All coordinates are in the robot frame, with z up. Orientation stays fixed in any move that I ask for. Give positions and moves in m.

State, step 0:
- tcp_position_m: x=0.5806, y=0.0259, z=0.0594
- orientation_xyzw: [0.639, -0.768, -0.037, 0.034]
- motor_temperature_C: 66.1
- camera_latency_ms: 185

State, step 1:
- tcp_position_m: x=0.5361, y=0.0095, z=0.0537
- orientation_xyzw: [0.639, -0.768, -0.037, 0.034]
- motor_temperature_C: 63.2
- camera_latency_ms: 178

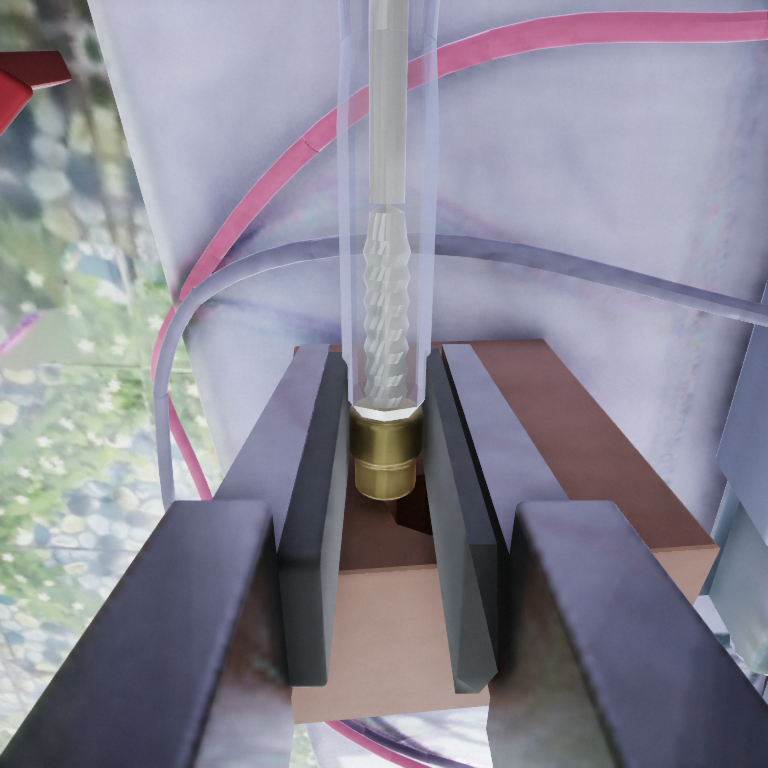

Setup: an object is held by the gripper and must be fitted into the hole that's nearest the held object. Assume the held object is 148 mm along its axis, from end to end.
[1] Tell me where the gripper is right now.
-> x=0.5361, y=0.0095, z=0.0537
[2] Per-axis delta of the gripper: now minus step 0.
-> x=-0.0445, y=-0.0164, z=-0.0057
